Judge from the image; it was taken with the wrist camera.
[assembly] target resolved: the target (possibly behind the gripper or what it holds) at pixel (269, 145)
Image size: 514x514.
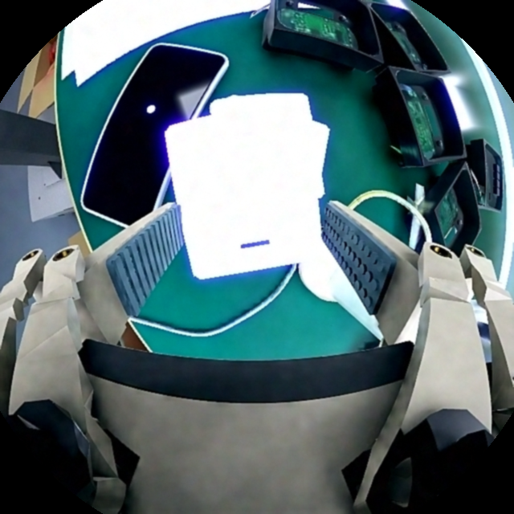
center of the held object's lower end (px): (246, 189)
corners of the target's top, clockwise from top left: (209, 100), (307, 93), (325, 198), (227, 212)
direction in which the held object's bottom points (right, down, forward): [-0.06, -0.30, 0.95]
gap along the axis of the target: 36 mm
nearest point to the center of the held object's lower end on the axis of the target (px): (283, 128)
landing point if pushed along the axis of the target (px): (242, 191)
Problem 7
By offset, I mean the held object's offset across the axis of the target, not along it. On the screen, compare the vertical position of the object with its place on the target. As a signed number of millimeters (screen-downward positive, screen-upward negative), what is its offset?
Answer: +31 mm
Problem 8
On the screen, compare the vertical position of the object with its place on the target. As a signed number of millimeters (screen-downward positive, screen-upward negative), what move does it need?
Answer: -31 mm
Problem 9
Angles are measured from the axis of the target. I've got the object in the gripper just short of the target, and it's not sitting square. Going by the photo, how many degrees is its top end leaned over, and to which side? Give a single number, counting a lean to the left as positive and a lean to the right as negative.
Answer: 3°
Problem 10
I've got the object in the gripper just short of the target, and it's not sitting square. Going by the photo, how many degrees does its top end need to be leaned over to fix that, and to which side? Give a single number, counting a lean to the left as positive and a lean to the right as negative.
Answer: -3°
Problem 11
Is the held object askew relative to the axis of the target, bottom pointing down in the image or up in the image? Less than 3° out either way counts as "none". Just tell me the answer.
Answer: none
